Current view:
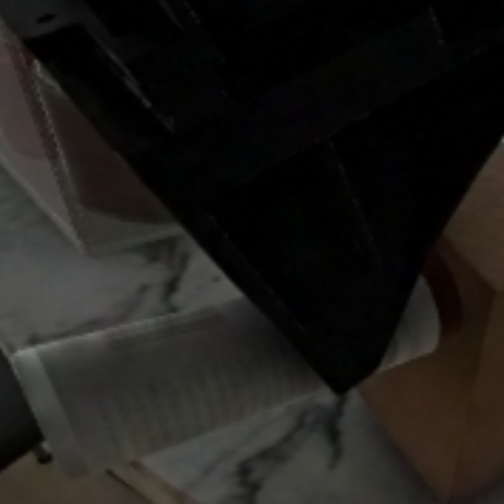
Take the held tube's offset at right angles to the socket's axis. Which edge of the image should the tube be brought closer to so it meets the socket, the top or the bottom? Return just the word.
top
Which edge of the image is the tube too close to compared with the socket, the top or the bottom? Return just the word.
bottom
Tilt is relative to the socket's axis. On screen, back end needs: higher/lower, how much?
Lower, 1.8°
